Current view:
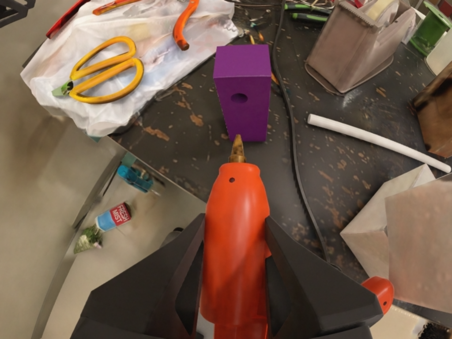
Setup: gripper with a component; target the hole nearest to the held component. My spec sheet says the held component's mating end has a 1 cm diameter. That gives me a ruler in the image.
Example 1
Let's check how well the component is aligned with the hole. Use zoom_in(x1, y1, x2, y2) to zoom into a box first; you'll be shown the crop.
zoom_in(140, 50, 290, 200)
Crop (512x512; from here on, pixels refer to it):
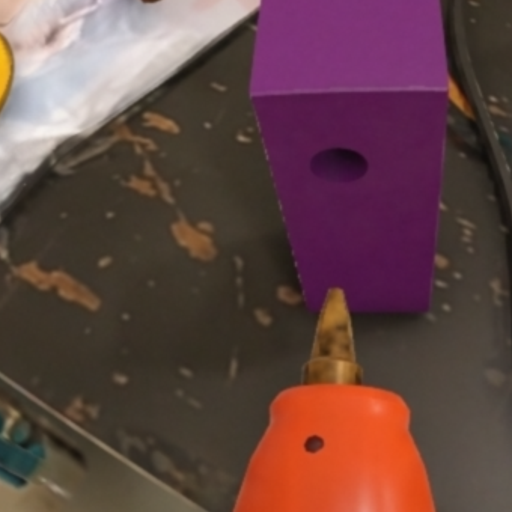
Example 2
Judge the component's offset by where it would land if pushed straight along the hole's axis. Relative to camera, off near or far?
Near
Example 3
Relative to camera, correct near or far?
Far
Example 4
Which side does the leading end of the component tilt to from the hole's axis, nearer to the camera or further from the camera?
Nearer
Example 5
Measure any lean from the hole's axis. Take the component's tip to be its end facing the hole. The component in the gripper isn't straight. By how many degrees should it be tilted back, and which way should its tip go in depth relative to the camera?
4°, tip away from the camera
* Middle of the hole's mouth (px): (338, 166)
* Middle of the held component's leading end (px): (335, 290)
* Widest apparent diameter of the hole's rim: 59 px
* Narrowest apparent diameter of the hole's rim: 35 px
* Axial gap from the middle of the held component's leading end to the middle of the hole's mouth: 0.028 m
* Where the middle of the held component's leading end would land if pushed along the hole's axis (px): (339, 158)
